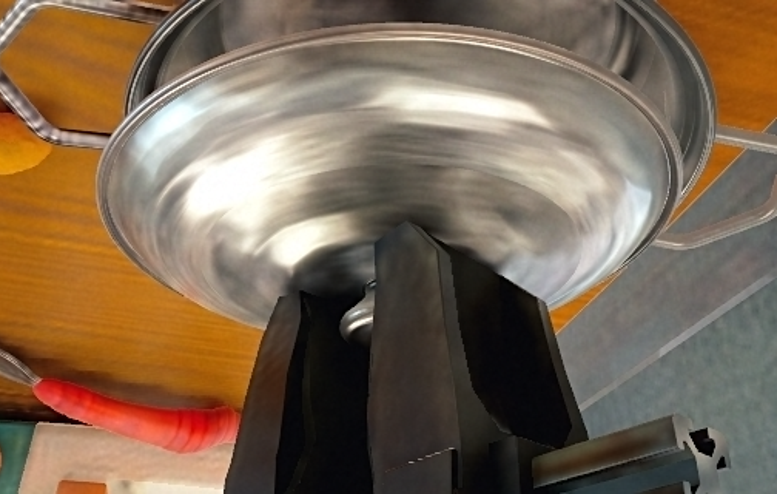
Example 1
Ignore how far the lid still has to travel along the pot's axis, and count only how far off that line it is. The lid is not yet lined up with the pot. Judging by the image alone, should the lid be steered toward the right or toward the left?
Toward the right
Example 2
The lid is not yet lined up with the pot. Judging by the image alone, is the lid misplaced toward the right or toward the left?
Toward the left
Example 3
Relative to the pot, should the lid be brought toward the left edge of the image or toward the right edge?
It should be brought toward the right edge.
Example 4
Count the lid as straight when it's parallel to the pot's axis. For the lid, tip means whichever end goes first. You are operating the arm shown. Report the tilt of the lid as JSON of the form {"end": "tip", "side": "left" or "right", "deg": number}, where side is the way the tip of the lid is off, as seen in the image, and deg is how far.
{"end": "tip", "side": "left", "deg": 3}
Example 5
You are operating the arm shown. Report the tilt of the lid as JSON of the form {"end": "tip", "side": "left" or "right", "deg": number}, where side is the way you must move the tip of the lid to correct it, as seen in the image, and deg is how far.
{"end": "tip", "side": "right", "deg": 3}
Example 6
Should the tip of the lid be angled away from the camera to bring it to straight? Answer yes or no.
yes
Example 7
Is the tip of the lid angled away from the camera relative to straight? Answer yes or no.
no
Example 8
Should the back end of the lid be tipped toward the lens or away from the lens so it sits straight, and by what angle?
Toward the lens, 3°
